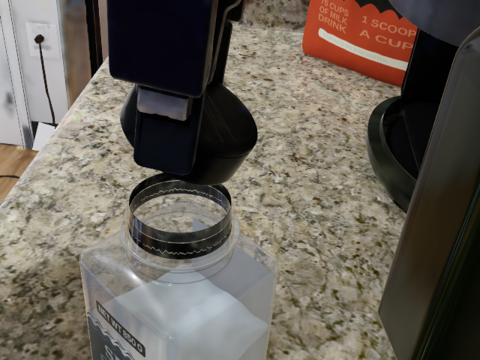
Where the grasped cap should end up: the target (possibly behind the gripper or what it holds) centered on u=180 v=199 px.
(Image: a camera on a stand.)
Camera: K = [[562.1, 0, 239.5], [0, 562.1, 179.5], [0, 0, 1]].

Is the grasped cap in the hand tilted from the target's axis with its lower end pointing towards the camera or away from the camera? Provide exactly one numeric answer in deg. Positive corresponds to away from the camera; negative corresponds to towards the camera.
5.6

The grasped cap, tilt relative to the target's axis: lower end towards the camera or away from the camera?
Away

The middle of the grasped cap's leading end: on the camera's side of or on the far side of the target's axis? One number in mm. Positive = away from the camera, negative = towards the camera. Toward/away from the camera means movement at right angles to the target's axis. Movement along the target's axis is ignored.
2.3

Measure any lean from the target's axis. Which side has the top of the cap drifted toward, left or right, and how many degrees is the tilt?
Right, 25.7°

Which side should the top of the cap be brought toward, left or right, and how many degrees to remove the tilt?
Left, 25.7°
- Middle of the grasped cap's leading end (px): (180, 138)
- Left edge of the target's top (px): (125, 199)
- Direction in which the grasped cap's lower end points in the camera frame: [-0.50, 0.68, 0.54]
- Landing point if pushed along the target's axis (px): (179, 196)
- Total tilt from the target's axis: 26.2°
